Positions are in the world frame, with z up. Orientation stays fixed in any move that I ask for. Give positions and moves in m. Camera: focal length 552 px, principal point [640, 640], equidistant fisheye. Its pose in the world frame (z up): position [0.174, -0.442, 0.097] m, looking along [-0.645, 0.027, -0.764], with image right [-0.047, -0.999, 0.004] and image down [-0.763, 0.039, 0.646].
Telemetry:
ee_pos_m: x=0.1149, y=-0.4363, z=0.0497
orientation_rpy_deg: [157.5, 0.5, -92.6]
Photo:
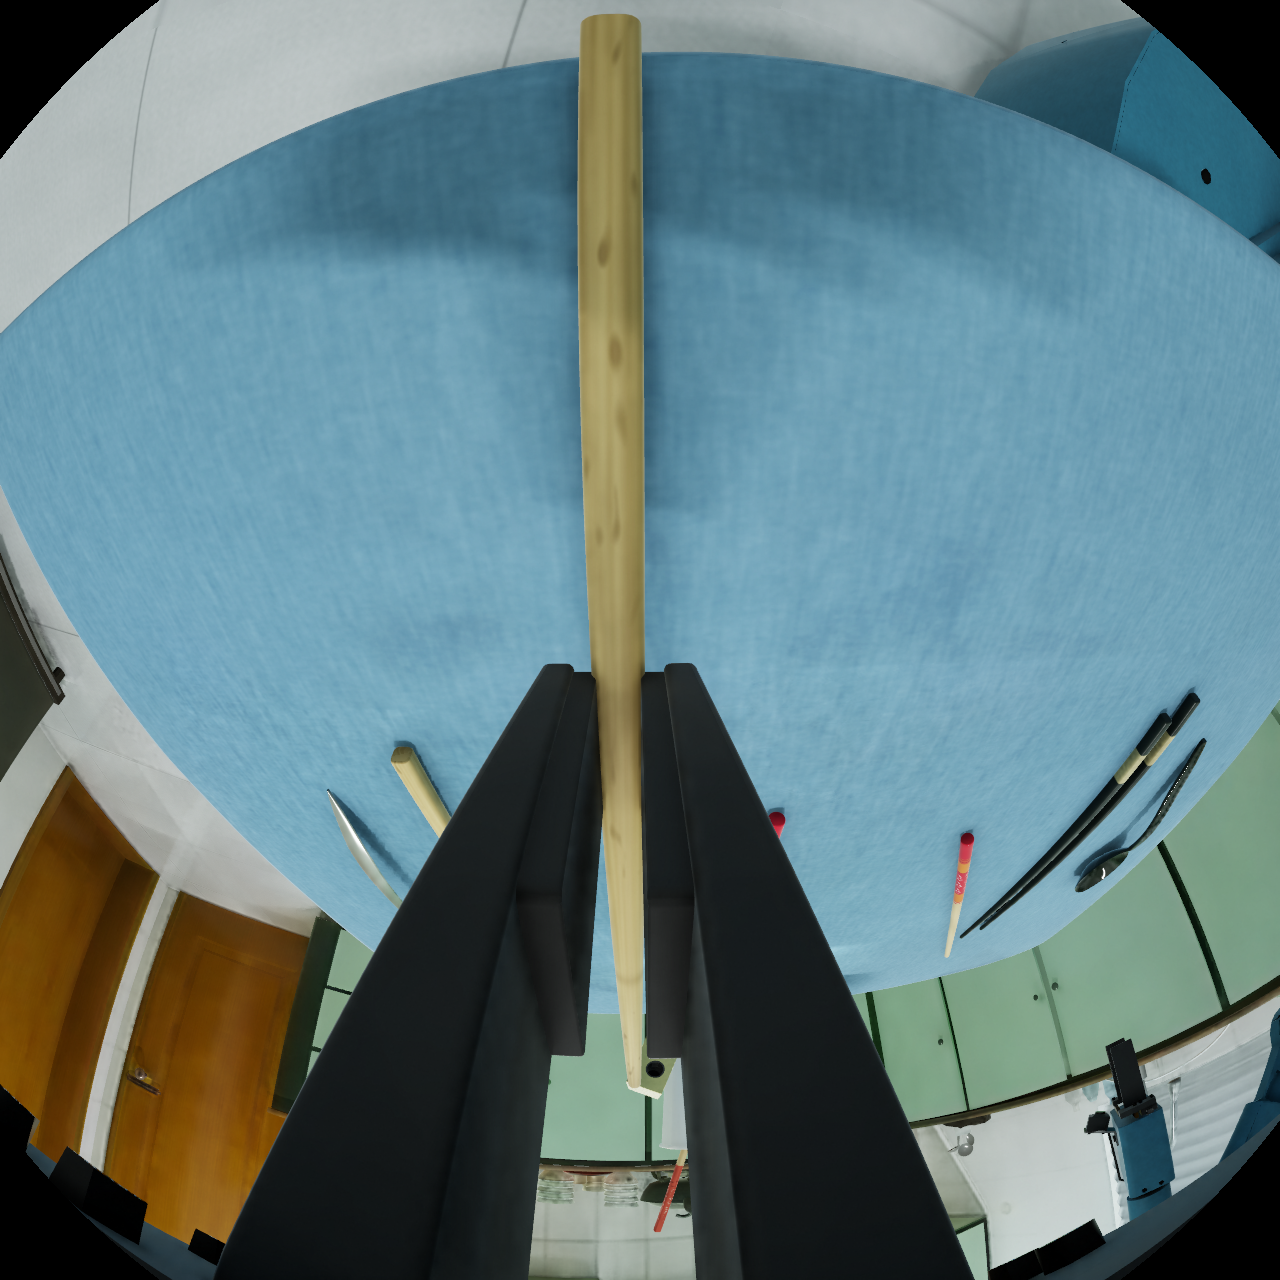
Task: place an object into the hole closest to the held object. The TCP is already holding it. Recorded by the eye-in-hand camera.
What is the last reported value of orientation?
[157.5, 0.5, -92.6]
